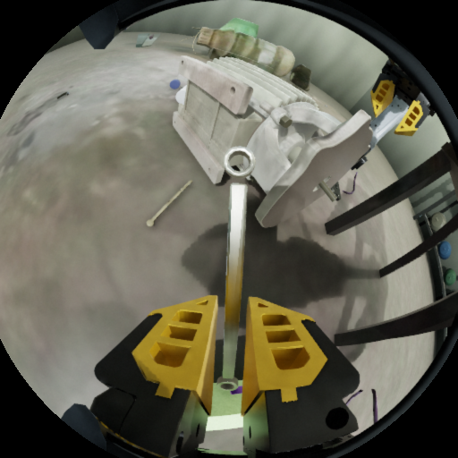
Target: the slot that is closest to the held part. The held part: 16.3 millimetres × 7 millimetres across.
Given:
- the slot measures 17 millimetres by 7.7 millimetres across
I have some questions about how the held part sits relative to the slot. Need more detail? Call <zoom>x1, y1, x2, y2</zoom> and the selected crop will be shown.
<zoom>170, 330, 270, 430</zoom>
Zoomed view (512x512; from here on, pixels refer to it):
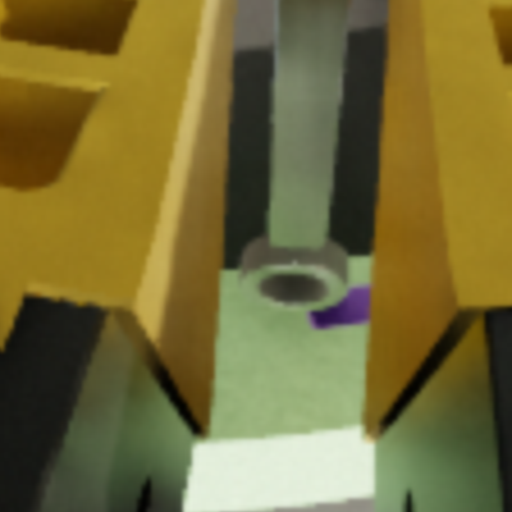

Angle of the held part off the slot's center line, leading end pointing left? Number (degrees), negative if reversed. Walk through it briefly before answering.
Leading end at (292, 297)
50 mm back along its center line: (306, 105)
If it were straight, that would be at (310, 107)
The difference has a component of 3.9 px left
At about 8.15 px/mm, that's 3.9 / 8.15 = 0.5 mm
Its tail end leans asin(0.5 / 50) = 1° that way, so its leading end points right
Answer: -1

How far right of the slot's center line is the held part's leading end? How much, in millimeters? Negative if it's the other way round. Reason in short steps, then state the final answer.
Leading end at (292, 297), slot at (361, 304)
Gap along the axis ≈ 10.6 mm
Pushed straight in, it lands at (289, 326)
Its miss has a component of 67.0 px left
Scale that way ≈ 6.08 px/mm
Offset = 67.0 / 6.08 = 11.0 mm
Answer: -11.0

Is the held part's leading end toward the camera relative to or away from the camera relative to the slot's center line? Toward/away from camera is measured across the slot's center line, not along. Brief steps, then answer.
Leading end at (292, 297), slot at (361, 304)
Gap along the axis ≈ 10.6 mm
Pushed straight in, it lands at (289, 326)
Its miss has a component of 29.3 px toward the camera
Scale that way ≈ 4.61 px/mm
Offset = 29.3 / 4.61 = 6.4 mm
Answer: Toward

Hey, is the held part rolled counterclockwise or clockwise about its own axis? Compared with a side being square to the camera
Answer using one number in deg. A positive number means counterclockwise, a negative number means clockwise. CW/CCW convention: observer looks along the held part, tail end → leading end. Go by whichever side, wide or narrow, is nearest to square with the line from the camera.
0

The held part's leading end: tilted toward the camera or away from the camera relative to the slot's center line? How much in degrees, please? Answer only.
0°

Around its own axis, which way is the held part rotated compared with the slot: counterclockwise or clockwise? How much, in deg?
12° clockwise

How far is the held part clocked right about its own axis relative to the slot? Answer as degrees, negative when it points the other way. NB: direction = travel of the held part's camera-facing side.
-12

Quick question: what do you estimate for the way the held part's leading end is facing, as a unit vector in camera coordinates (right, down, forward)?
[-0.04, 0.99, 0.13]

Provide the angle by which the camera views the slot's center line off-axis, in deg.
30

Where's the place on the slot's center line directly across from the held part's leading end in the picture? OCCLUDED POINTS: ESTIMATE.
(367, 275)
